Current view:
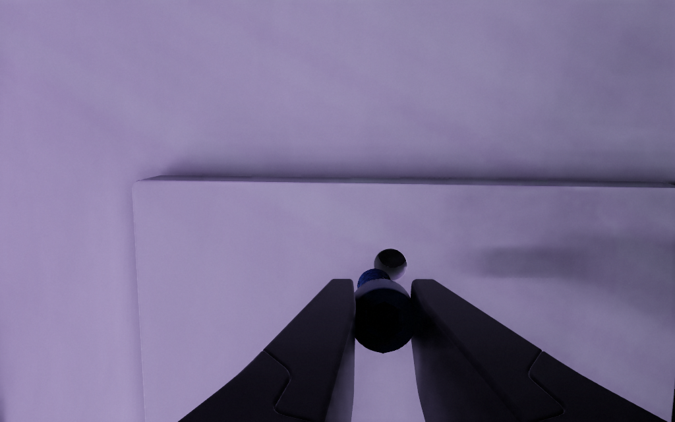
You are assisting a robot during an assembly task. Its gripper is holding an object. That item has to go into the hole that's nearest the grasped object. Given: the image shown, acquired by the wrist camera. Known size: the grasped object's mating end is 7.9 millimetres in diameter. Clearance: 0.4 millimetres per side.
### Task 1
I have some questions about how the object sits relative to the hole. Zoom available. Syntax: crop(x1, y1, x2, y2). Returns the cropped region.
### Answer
crop(330, 190, 470, 330)
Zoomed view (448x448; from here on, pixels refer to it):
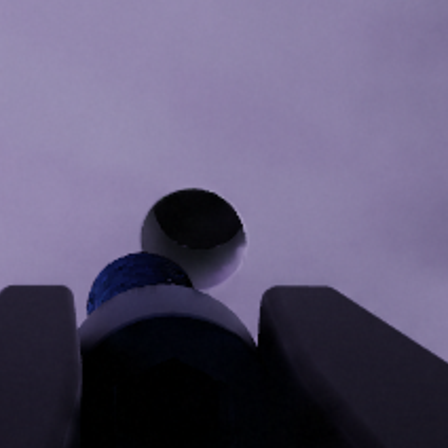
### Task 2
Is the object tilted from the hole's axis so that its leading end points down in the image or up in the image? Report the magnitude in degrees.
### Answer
down, 3 degrees
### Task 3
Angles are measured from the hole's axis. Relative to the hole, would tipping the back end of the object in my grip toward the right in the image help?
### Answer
No
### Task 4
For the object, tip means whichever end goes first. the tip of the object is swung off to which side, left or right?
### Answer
left
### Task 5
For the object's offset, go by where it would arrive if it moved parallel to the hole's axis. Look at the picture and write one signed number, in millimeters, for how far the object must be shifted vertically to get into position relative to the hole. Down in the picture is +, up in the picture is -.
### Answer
+1.6 mm
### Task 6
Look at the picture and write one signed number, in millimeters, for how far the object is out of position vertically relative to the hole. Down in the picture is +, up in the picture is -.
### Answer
-1.6 mm
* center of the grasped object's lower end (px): x=141, y=304
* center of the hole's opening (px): x=193, y=239
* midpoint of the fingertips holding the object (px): x=146, y=368
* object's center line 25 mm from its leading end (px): x=167, y=405
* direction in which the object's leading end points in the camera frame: [0.00, -0.11, 0.99]
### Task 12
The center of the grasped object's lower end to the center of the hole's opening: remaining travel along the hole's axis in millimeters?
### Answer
Unclear when looking along the axis: roughly 22 to 38 mm. A side view would settle it.
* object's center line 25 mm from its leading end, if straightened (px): x=110, y=424
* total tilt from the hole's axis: 8 degrees
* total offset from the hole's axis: 3.0 mm
